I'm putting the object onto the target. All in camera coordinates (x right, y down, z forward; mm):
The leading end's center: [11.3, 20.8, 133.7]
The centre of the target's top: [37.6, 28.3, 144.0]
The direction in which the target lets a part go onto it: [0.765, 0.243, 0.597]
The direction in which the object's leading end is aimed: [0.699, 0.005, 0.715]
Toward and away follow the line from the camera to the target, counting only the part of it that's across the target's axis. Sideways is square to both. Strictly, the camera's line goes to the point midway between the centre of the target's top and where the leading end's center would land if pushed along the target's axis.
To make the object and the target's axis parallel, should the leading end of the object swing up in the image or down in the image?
down

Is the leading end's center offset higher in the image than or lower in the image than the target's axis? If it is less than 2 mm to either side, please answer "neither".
neither

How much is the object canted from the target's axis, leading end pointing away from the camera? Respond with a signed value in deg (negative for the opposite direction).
8

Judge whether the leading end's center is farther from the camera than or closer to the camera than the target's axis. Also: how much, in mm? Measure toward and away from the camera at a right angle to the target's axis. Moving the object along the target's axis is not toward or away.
farther, 8.0 mm
